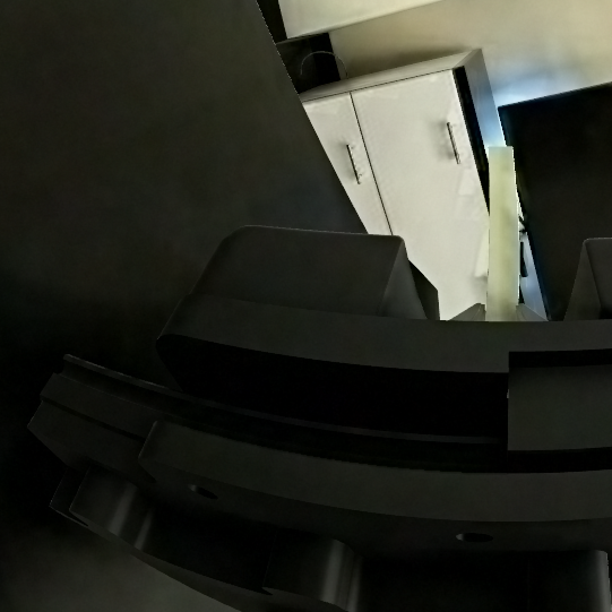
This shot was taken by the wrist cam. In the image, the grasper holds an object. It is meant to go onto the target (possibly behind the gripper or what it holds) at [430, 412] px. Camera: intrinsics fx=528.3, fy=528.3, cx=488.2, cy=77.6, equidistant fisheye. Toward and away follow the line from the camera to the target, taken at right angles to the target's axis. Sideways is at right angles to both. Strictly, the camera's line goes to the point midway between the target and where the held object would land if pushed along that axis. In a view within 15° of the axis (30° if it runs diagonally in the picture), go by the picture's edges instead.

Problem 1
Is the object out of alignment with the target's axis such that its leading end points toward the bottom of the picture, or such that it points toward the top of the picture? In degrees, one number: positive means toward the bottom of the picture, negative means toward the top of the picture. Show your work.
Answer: Leading end at (487, 288)
10 mm back along its center line: (513, 289)
If it were straight, that would be at (513, 283)
The difference has a component of 4.9 px toward the bottom of the picture
At about 2.58 px/mm, that's 4.9 / 2.58 = 1.9 mm
Its tail end leans asin(1.9 / 10) = 11° that way, so its leading end points toward the top of the picture
Final answer: -11

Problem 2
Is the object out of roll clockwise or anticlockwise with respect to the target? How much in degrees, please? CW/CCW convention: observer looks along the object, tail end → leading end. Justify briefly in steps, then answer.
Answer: Across its leading end, its midline runs from (484, 388) to (489, 202)
Matched to the target, that would run from (484, 389) to (489, 199)
So it's rolled about 3° clockwise
Final answer: Clockwise, 3°

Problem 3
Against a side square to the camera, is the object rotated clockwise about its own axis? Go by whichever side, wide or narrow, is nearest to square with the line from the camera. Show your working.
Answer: Across its leading end, its midline runs from (484, 388) to (489, 202)
Square to the camera, that would run from (485, 388) to (489, 189)
So it's rolled about 22° clockwise
Final answer: Yes

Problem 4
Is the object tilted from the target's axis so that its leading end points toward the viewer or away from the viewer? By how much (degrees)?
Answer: Toward, 10°
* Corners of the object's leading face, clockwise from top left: (488, 145), (491, 244), (486, 405), (480, 362)
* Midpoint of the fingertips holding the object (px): (498, 314)
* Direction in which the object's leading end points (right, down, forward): [-1.00, 0.00, 0.03]
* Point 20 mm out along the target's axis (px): (480, 406)
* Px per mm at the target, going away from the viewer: 0.8
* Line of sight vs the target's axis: 72°
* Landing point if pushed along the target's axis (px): (406, 302)
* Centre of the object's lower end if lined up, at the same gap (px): (512, 401)
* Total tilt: 15°
